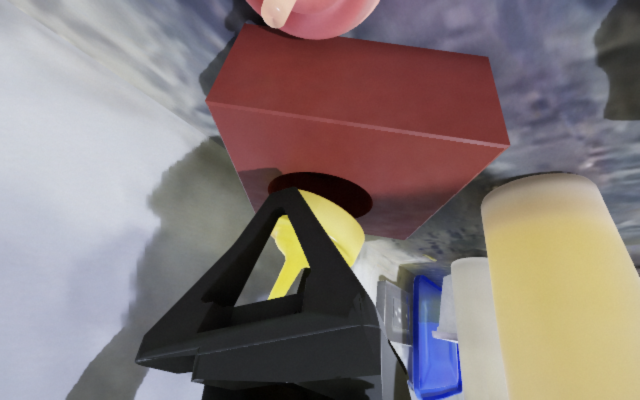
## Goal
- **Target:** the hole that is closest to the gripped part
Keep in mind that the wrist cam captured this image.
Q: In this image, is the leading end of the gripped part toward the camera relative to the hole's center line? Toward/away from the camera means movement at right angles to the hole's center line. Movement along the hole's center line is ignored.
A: no
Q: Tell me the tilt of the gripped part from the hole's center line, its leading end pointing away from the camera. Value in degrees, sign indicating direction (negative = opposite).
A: 3.0
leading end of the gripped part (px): x=318, y=220
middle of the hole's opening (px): x=319, y=200
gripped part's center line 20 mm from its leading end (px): x=301, y=249
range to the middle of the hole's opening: 14.3 cm
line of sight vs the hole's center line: 62.9 deg
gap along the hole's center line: 9.1 mm
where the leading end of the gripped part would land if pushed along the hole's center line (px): x=320, y=205
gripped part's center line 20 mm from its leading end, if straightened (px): x=312, y=254
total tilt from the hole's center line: 18.1 deg
